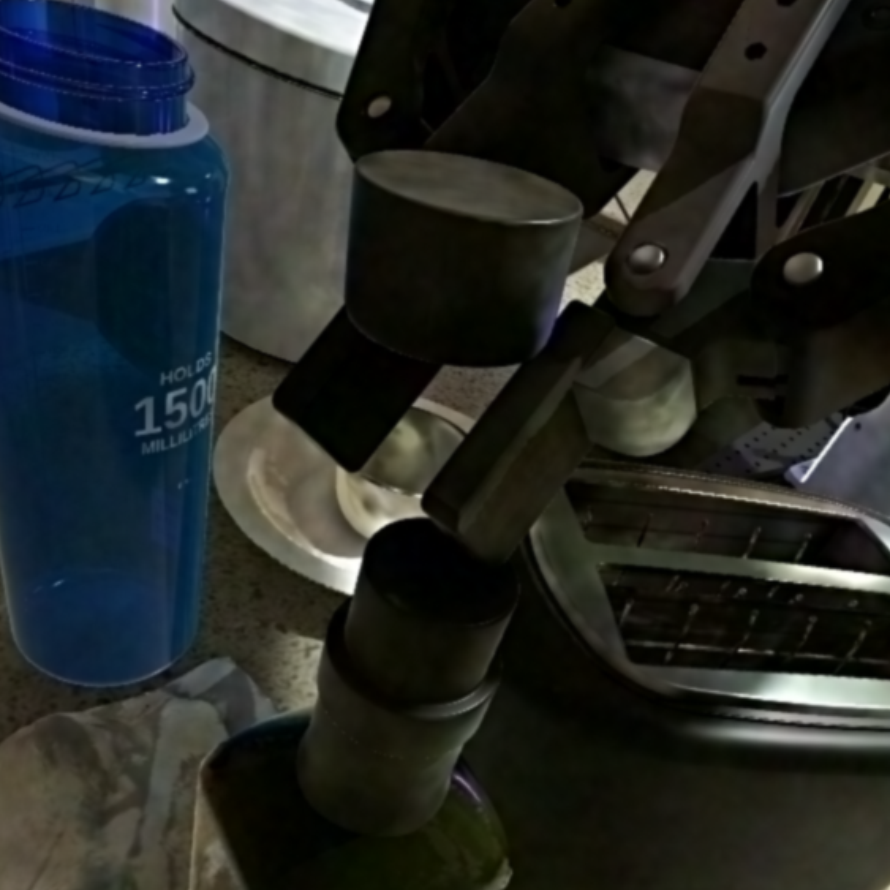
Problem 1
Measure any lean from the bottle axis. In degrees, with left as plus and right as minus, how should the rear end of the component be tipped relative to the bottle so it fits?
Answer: -6°

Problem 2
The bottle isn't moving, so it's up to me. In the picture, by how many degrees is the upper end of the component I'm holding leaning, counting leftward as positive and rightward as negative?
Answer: 6°

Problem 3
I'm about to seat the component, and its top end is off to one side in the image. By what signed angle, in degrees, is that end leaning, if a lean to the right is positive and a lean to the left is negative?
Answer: -6°

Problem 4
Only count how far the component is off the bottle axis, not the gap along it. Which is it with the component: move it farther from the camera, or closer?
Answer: Move it closer to the camera, 18.7 mm.

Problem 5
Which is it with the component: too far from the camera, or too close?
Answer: Too far from the camera, 18.7 mm.

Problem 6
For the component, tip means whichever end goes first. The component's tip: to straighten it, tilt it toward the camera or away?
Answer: Away, by 2°.

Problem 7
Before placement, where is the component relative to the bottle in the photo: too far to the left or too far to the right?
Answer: It's too far to the left.
